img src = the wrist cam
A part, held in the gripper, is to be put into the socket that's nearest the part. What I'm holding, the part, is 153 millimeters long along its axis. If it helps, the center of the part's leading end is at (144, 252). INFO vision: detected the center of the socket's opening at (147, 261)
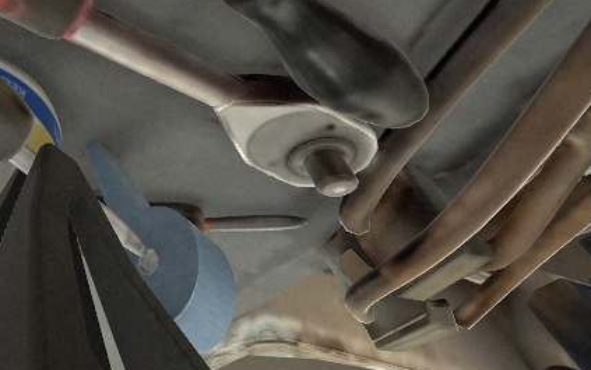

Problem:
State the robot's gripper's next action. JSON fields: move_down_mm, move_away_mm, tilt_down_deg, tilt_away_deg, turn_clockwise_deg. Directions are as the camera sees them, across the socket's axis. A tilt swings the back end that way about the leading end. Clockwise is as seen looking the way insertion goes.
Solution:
{"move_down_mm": 1.6, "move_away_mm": 0.1, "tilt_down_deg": 3, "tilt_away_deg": 0, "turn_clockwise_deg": 0}
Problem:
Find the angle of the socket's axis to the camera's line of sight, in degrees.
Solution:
41
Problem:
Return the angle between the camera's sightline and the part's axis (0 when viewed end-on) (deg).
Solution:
42
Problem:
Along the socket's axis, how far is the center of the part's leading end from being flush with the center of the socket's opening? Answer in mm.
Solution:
3.6 mm
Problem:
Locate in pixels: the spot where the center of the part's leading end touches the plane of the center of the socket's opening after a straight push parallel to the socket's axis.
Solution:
(150, 256)
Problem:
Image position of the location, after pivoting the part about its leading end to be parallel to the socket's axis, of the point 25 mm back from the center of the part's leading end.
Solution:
(96, 217)
